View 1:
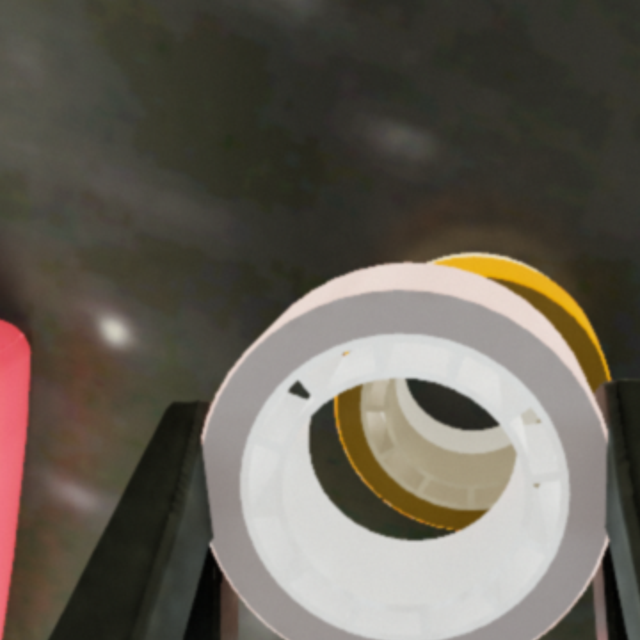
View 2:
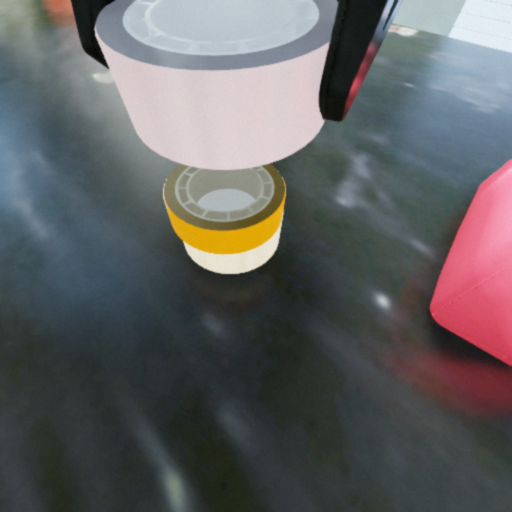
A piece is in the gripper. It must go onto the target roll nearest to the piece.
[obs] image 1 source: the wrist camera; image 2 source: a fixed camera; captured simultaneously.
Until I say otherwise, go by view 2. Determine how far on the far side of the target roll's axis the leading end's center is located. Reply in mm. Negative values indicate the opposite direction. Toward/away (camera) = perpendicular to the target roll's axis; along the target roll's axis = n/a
-10.2
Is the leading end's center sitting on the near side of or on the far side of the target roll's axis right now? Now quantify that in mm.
10.2 mm to the near side
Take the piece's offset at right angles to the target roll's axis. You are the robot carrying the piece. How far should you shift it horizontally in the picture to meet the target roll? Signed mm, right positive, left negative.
-2.8 mm
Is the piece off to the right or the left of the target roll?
It's off to the right.
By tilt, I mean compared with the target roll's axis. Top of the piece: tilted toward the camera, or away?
Toward
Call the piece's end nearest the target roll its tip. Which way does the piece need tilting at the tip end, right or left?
Left
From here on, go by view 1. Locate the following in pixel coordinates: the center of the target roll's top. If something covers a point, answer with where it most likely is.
[472, 409]
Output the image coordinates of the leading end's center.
[411, 444]
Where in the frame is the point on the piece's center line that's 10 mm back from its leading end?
[406, 472]
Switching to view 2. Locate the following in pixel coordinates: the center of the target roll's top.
[225, 185]
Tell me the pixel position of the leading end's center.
[230, 105]
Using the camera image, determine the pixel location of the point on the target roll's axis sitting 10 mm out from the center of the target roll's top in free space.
[223, 160]
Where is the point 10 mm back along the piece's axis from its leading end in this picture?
[226, 56]
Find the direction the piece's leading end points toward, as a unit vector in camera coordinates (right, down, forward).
[0.00, 0.52, 0.86]
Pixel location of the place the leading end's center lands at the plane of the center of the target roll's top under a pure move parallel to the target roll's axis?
[234, 205]
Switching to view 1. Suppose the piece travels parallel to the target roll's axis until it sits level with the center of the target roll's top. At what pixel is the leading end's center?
[424, 362]
